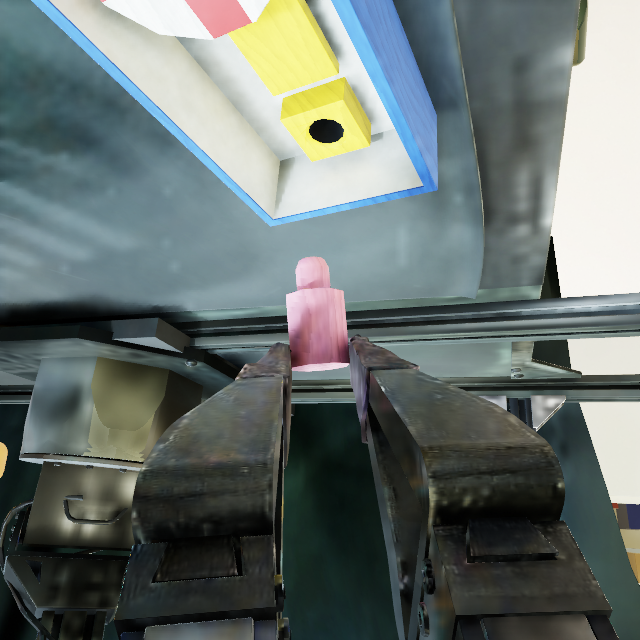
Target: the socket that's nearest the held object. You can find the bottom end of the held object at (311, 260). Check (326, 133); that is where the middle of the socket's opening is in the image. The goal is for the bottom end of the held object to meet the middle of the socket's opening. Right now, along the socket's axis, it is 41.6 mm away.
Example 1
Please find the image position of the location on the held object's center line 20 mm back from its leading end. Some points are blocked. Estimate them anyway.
(316, 324)
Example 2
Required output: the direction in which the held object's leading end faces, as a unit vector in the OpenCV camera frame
[-0.08, -0.98, 0.21]
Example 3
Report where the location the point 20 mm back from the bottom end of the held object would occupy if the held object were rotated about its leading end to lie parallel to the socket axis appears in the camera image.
(306, 321)
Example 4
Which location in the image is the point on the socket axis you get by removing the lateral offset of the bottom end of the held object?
(317, 247)
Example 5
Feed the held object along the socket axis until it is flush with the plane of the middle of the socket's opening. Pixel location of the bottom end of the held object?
(320, 150)
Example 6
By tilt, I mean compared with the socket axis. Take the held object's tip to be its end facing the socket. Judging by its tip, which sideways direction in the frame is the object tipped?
Left
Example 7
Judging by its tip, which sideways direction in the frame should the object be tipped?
Right
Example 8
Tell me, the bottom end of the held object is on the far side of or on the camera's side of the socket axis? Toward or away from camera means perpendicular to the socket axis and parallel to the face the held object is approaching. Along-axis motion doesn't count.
far side
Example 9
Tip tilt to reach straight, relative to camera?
9° away from the camera.
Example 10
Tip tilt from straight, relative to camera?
9° toward the camera.
